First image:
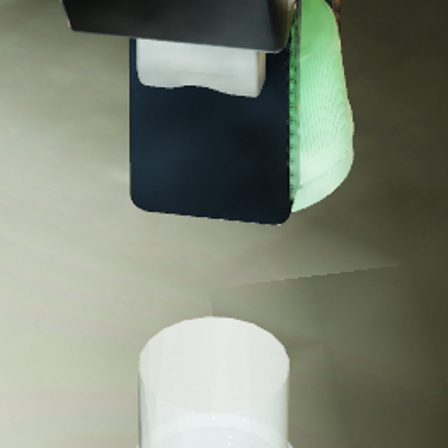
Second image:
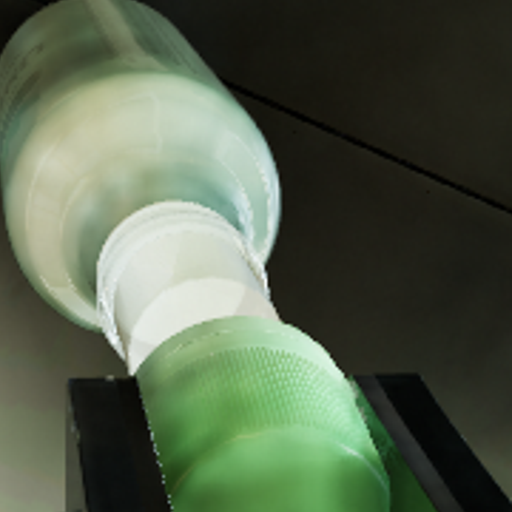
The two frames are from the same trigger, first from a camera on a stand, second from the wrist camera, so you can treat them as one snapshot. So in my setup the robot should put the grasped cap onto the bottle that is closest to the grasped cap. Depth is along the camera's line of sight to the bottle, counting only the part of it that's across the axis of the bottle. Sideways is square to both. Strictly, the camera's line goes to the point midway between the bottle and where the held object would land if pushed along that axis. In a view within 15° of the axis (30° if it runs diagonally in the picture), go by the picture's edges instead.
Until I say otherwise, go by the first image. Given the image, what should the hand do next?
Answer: Tilt the grasped cap's back end 7° right, pivoting on its leading end. Shift the grasped cap 6.3 mm left and 1.6 mm closer to the camera. Then slide it straight on.
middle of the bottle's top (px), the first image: (214, 364)
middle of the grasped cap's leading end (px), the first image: (260, 164)
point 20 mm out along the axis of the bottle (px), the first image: (213, 249)
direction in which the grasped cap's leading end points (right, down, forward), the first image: [0.12, 0.81, 0.57]
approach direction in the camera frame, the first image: [0.00, 0.80, 0.60]
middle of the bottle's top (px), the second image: (207, 353)
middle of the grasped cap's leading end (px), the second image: (232, 416)
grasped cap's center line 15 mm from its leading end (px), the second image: (257, 495)
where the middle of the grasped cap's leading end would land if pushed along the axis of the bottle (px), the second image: (187, 311)
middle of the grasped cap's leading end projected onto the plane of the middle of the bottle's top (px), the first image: (259, 357)
